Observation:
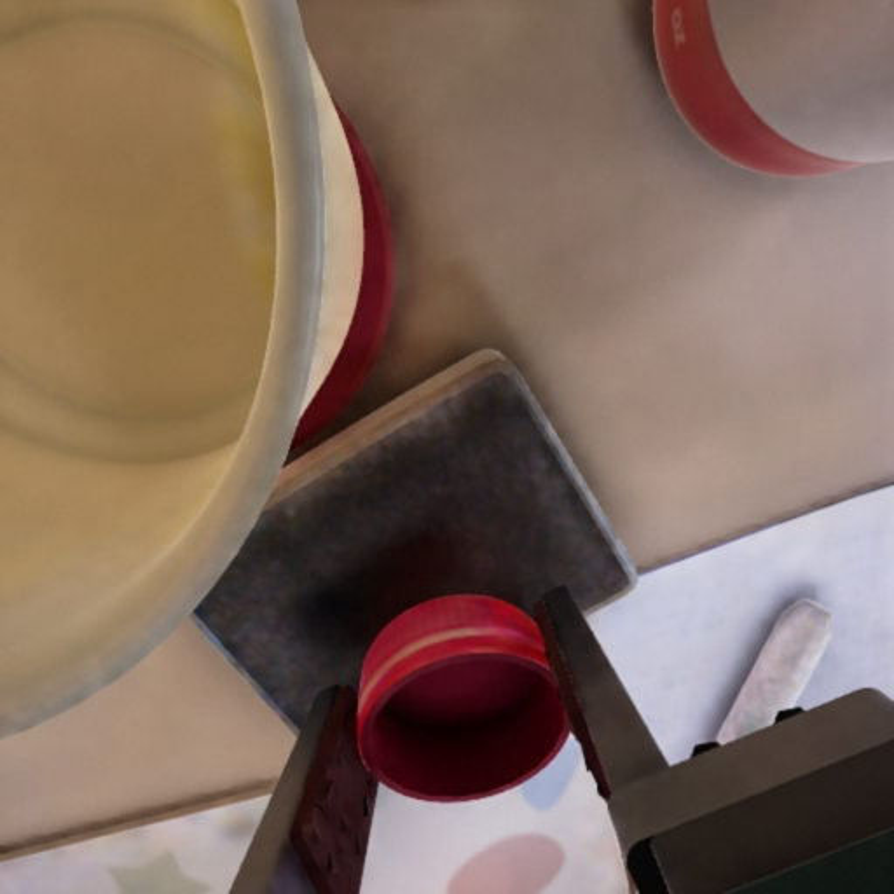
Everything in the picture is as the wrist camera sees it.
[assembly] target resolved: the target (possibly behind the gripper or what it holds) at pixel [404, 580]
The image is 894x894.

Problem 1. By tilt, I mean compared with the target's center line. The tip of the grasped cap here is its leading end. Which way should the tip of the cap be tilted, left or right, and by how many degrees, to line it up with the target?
Right, 3 degrees
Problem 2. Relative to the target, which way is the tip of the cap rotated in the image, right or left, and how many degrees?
Left, 3 degrees
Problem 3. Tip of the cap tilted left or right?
Left
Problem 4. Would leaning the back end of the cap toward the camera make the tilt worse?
No
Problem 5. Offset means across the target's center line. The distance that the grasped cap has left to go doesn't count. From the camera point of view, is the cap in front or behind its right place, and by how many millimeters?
Behind, 16.0 mm
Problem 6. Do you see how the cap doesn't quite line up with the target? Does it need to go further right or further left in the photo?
It needs to go further left.
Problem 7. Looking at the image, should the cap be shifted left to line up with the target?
Yes
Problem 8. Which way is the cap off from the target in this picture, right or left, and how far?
Right, 9.1 mm
